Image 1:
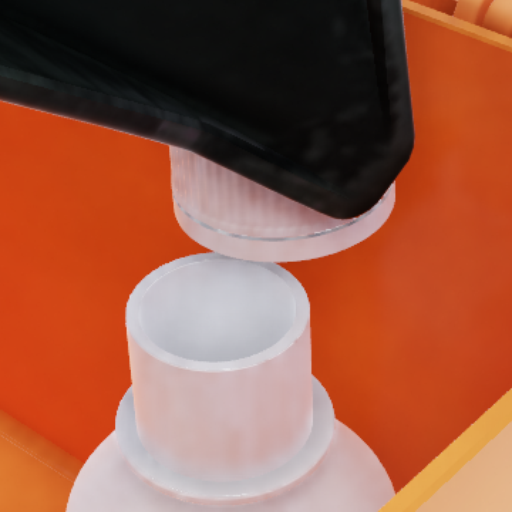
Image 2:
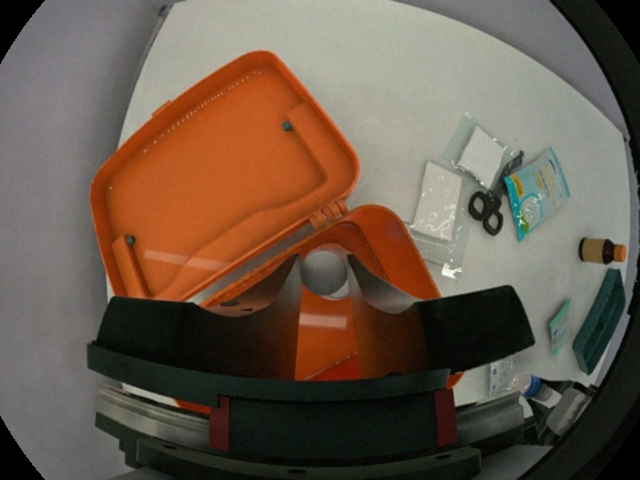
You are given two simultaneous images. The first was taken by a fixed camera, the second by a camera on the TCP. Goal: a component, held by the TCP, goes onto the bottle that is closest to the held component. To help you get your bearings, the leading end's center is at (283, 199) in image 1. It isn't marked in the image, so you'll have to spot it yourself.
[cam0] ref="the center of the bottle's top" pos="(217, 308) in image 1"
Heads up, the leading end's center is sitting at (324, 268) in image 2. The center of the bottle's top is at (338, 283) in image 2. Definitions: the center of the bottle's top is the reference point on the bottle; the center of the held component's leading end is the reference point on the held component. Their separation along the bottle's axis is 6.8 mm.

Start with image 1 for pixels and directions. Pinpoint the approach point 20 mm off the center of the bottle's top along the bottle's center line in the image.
(208, 178)
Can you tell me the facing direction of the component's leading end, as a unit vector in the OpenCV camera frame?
[0.12, 0.86, 0.50]
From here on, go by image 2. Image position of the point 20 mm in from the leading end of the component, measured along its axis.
(323, 273)
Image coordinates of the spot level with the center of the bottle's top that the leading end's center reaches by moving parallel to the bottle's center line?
(323, 266)
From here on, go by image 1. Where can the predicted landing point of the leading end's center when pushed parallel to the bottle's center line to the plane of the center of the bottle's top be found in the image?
(285, 240)
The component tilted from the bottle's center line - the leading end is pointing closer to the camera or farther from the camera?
Closer
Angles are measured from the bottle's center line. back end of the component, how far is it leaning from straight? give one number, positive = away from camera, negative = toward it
+3°
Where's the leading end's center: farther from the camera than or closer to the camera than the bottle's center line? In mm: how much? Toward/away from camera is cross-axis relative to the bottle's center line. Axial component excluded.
Farther, 12.9 mm
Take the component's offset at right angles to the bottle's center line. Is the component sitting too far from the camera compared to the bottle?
Yes
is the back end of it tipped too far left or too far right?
left
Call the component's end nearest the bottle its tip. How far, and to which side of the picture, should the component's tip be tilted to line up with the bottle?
2° to the left
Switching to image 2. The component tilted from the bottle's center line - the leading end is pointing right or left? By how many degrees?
Right, 4°
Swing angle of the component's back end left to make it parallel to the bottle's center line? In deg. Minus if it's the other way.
-4
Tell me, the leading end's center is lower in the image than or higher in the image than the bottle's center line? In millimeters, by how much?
Higher, 12.3 mm
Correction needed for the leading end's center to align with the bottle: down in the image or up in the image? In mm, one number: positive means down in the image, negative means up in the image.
12.3
